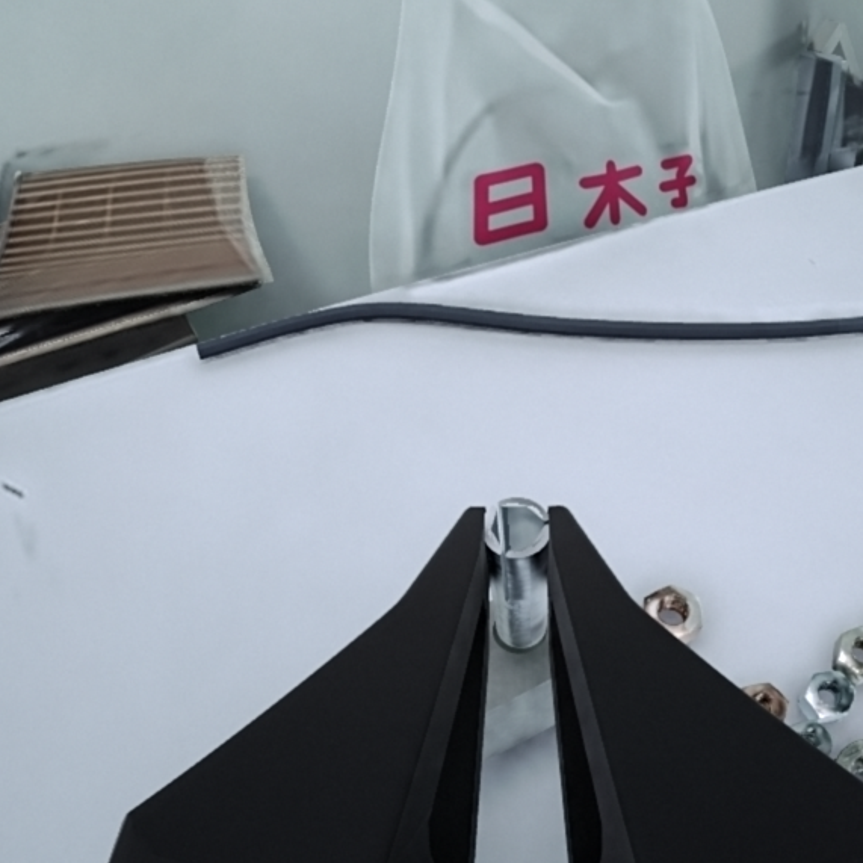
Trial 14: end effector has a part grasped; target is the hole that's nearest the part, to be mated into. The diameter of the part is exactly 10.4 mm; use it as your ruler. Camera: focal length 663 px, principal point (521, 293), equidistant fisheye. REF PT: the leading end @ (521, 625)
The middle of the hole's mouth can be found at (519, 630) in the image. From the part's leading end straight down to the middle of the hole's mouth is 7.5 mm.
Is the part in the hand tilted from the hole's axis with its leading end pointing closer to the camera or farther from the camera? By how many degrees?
9° farther
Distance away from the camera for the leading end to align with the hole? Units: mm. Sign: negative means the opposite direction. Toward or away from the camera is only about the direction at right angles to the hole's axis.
3
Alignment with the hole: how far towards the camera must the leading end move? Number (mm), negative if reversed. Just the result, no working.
-3
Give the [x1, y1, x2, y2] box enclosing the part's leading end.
[496, 602, 546, 648]
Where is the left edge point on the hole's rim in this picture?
(492, 630)
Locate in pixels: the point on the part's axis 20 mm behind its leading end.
(519, 591)
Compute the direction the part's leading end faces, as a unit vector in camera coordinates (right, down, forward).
[0.02, 0.74, 0.68]
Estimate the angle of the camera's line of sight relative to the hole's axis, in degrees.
27
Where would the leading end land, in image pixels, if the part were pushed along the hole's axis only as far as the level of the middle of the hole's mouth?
(521, 640)
